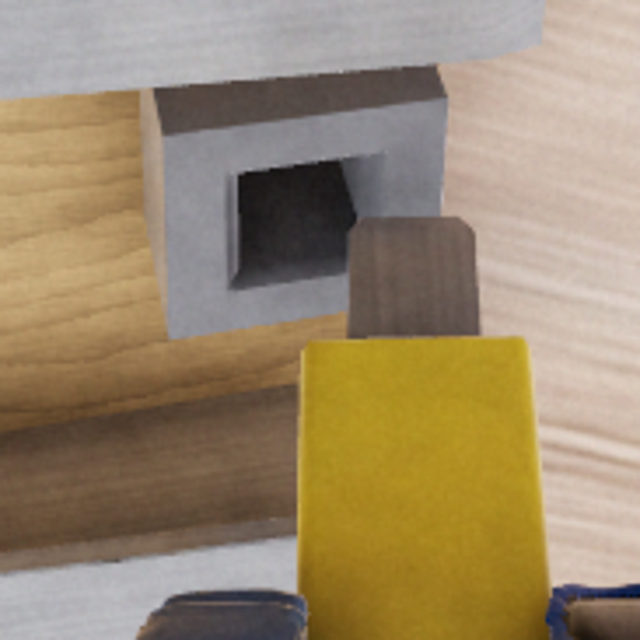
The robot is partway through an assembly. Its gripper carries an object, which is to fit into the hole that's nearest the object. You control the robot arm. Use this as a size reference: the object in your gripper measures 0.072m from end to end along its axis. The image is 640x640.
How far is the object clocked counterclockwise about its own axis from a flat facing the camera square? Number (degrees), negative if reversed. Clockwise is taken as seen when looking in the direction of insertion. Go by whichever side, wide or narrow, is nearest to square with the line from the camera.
-2
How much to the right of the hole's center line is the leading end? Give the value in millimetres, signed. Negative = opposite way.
8.7
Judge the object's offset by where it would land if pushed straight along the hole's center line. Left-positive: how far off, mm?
-8.7 mm
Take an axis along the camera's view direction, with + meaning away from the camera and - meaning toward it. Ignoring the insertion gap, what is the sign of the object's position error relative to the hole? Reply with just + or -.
-
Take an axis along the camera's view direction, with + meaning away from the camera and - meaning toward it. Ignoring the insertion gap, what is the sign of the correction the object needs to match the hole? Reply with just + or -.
+
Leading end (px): [409, 251]
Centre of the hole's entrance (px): [306, 222]
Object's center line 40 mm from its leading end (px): [421, 611]
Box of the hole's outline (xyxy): [230, 155, 383, 287]
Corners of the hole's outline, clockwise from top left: [230, 177], [383, 155], [378, 264], [232, 287]
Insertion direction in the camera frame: [-0.27, -0.57, 0.78]
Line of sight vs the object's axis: 46°
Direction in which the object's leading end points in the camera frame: [-0.07, -0.59, 0.80]
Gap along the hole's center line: 9.1 mm
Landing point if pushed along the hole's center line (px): [388, 186]
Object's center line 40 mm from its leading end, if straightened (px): [521, 594]
